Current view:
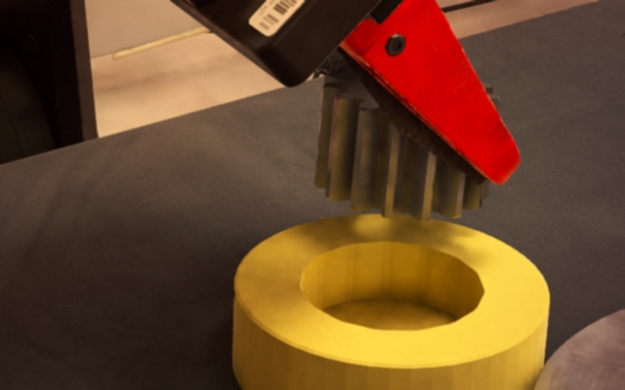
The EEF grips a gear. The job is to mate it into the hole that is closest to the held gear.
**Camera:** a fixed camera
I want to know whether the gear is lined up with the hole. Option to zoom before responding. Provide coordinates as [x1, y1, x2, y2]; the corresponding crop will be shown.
[240, 80, 540, 380]
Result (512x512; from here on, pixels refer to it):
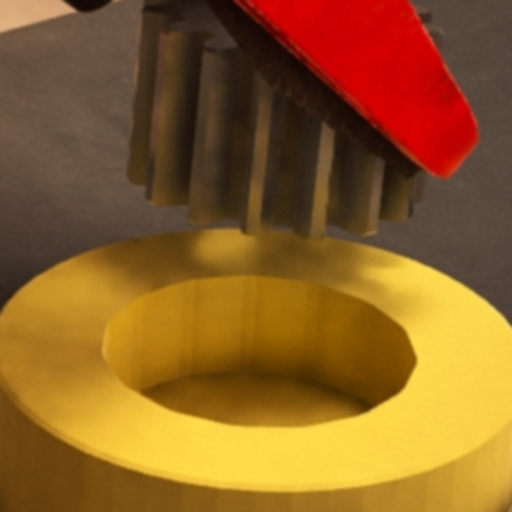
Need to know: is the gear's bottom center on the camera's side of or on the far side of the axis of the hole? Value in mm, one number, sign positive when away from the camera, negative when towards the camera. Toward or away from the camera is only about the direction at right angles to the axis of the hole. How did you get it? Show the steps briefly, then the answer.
Bottom at (274, 184), hole at (259, 349)
Gap along the axis ≈ 10.9 mm
Pushed straight in, it lands at (269, 252)
Its miss has a component of 96.8 px away from the camera
Scale that way ≈ 3.35 px/mm
Offset = 96.8 / 3.35 = 28.9 mm
Answer: 28.9
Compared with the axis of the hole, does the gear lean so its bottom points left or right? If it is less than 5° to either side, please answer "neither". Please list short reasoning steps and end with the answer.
Bottom at (274, 184)
10 mm back along its center line: (280, 119)
If it were straight, that would be at (277, 121)
The difference has a component of 2.8 px right
At about 7.1 px/mm, that's 2.8 / 7.1 = 0.4 mm
Its top leans asin(0.4 / 10) = 2° that way, so its bottom points left
Answer: neither
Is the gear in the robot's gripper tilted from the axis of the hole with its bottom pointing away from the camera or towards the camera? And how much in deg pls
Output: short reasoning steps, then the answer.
If it were straight, the gear would be seen about 64° from end-on
It's seen about 69° from end-on
Its top leans 69 - 64 = 5° away from the camera, so its bottom points towards the camera
Answer: towards, 5°
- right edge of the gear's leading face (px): (422, 199)
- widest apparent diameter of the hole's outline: 314 px
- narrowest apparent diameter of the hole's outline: 150 px
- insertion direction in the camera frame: [-0.04, 0.89, 0.45]
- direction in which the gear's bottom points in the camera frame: [-0.08, 0.93, 0.36]
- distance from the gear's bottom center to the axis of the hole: 28.9 mm
